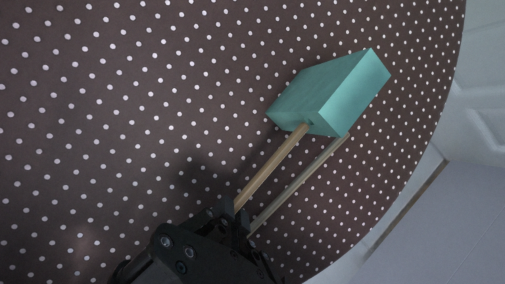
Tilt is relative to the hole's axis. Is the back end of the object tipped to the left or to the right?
left
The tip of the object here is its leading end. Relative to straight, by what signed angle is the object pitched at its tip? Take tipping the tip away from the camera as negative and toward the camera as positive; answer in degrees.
+3.8°
